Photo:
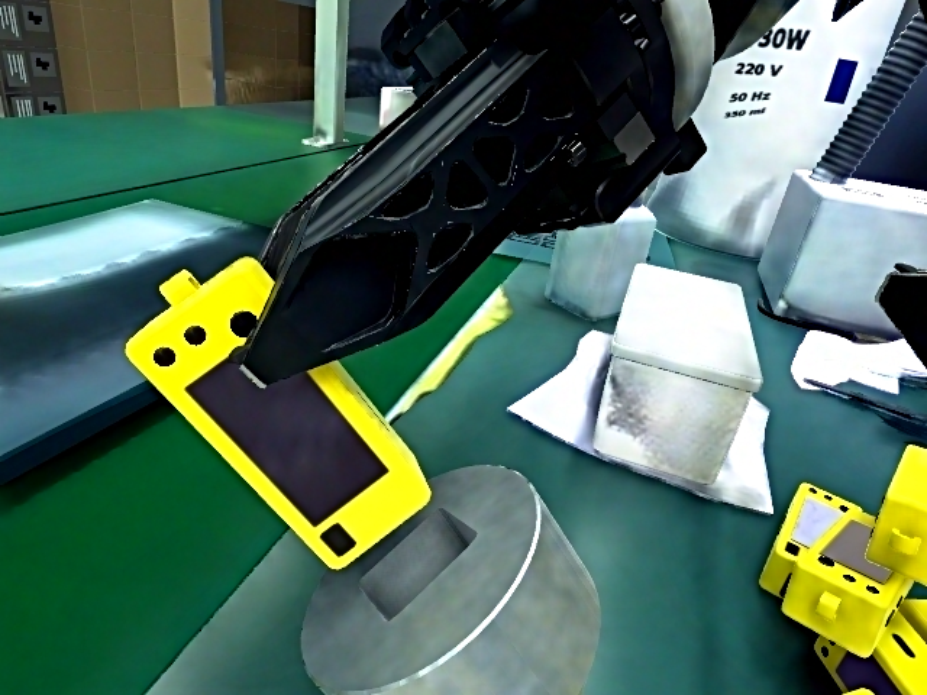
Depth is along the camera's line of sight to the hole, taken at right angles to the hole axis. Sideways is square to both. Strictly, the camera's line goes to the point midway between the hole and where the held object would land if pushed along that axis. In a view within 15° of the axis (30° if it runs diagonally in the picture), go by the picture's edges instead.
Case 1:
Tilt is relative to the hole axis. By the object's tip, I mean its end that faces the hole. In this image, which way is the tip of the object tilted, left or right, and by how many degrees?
Right, 3 degrees
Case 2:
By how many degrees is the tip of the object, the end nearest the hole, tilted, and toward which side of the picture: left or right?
3° to the right
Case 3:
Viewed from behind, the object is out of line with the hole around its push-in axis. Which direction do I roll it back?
Counterclockwise
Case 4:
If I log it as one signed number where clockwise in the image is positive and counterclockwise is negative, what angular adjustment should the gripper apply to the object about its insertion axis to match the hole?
-15°
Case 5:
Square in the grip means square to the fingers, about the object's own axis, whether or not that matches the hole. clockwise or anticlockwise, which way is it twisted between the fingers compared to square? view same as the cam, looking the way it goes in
clockwise
